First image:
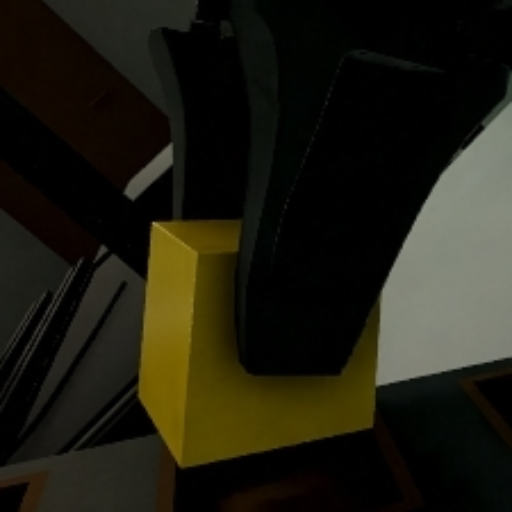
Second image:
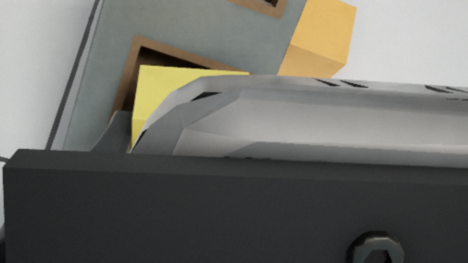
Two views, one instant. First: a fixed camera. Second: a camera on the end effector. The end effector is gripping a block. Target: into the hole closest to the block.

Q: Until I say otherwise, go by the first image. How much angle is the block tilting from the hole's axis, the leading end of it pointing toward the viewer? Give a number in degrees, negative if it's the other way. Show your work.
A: If it were straight, the block would be seen about 65° from end-on
It's seen about 69° from end-on
Its back end leans 69 - 65 = 4° away from the viewer, so its leading end points toward the viewer
Answer: +4
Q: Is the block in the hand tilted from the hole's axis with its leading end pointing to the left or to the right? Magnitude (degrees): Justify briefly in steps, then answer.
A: Leading end at (252,412)
10 mm back along its center line: (255,366)
If it were straight, that would be at (249,368)
The difference has a component of 6.4 px to the right
At about 4.74 px/mm, that's 6.4 / 4.74 = 1.4 mm
Its back end leans asin(1.4 / 10) = 8° that way, so its leading end points to the left
Answer: 8 deg left
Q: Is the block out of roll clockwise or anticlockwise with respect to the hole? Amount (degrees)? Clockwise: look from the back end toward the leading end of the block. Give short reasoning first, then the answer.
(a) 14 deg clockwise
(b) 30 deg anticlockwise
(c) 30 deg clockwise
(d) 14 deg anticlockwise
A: Across its leading end, its midline runs from (156,429) to (335,396)
Matched to the hole, that would run from (154,420) to (342,404)
So it's rolled about 14° anticlockwise
Answer: d
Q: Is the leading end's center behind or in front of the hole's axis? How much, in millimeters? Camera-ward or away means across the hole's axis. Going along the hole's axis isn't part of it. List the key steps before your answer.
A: The first image: leading end at (252,412), hole at (282,472)
The second image: leading end at (191,116), hole at (177,113)
Let g be the gap along the axis, d the offset away from the first image's camera, and s the offset to the right in the first image
s ≈ -5.5 mm
In the first image it looks 13.2 mm out along the axis: 0.88 g + 0.48 d + 0.01 s = 13.2
In the second image it looks 5.1 mm across the axis (right is positive): 0.94 d - 0.35 s = 5.1
Solving: g = 13.2 mm, d = 3.4 mm
Answer: 3.4 mm behind
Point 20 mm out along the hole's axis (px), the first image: (276,384)
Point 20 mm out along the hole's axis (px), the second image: (177,132)
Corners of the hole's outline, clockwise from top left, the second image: (140,45), (247,80), (210,174), (109,146)
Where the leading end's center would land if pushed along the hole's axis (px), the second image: (190,104)
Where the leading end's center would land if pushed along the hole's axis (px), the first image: (256,470)
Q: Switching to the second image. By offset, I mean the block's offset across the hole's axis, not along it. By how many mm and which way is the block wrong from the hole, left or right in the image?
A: 5.3 mm right
